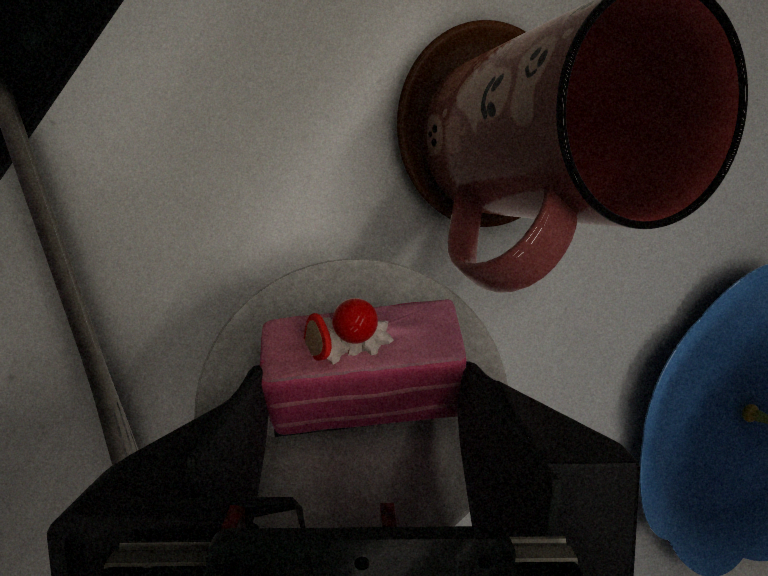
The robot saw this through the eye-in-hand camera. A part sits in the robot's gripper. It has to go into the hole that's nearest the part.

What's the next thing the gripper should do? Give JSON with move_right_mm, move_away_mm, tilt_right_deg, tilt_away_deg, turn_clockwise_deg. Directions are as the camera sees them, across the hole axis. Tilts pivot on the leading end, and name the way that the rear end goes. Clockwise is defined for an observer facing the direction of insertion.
{"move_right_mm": -4.1, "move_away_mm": 3.6, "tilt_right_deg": 2, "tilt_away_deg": -11, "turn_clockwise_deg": -2}

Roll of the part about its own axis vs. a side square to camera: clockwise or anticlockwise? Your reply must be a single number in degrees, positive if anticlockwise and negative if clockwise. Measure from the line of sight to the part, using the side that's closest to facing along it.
-2
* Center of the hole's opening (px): [353, 388]
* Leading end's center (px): [364, 392]
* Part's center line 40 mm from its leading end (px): [355, 329]
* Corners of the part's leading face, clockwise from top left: [275, 373], [448, 352], [463, 416], [273, 441]
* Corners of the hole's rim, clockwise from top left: [259, 364], [435, 340], [451, 415], [262, 443]
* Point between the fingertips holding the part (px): [365, 398]
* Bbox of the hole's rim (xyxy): [259, 340, 451, 443]
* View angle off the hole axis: 19°
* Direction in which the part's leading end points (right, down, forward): [0.04, 0.65, 0.76]
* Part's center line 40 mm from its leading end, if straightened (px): [362, 350]
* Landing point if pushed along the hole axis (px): [364, 396]
